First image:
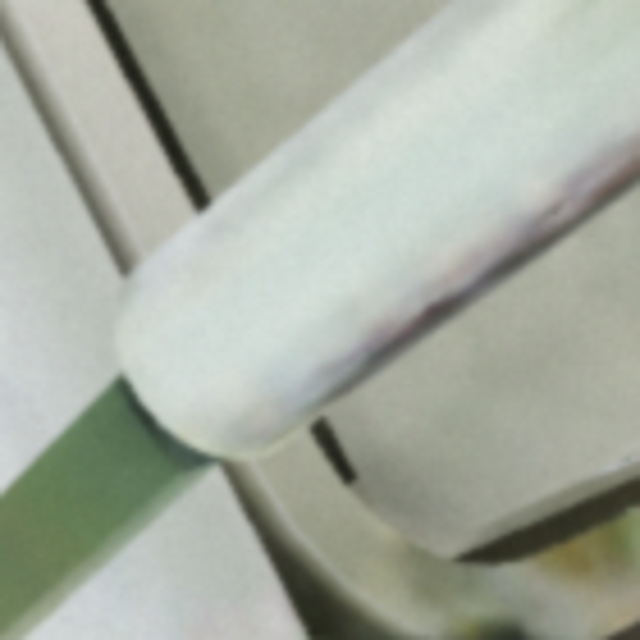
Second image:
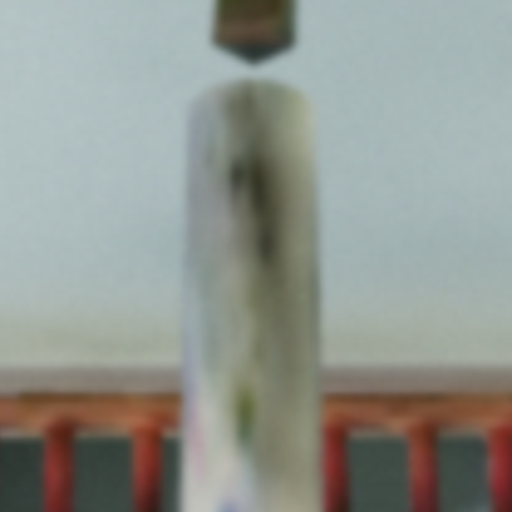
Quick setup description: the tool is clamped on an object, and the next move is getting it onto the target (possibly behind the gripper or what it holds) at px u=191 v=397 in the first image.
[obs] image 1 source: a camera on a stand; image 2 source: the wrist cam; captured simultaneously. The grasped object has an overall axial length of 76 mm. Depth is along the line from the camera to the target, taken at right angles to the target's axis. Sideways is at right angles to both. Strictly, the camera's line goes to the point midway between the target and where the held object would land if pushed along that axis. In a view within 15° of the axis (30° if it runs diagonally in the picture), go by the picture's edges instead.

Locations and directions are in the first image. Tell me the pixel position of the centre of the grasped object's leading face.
x=210, y=354
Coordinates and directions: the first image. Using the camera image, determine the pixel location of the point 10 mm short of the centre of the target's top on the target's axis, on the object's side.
x=285, y=317
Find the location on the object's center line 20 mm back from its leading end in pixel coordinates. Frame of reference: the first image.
x=441, y=174
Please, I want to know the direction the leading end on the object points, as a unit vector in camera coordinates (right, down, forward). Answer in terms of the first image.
[-0.62, 0.51, 0.60]
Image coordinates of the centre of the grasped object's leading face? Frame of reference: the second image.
x=251, y=114
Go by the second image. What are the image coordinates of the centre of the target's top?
x=254, y=44
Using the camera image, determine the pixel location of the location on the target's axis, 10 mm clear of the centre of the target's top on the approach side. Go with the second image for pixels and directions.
x=253, y=136
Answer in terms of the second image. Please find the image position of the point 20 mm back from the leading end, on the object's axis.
x=251, y=303
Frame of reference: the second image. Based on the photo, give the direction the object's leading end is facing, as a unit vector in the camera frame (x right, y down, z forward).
[0.00, -0.96, 0.29]
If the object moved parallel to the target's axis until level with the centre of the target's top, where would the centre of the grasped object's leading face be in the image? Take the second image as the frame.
x=252, y=58
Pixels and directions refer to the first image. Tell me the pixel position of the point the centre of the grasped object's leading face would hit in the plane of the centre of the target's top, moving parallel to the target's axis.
x=152, y=404
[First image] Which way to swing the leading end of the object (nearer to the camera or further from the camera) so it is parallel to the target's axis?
further
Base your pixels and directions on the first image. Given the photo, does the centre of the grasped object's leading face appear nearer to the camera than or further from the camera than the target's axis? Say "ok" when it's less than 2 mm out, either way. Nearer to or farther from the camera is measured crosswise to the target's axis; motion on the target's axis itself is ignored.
nearer
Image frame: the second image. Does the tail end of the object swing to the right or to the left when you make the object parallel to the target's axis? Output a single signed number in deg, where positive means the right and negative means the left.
-1
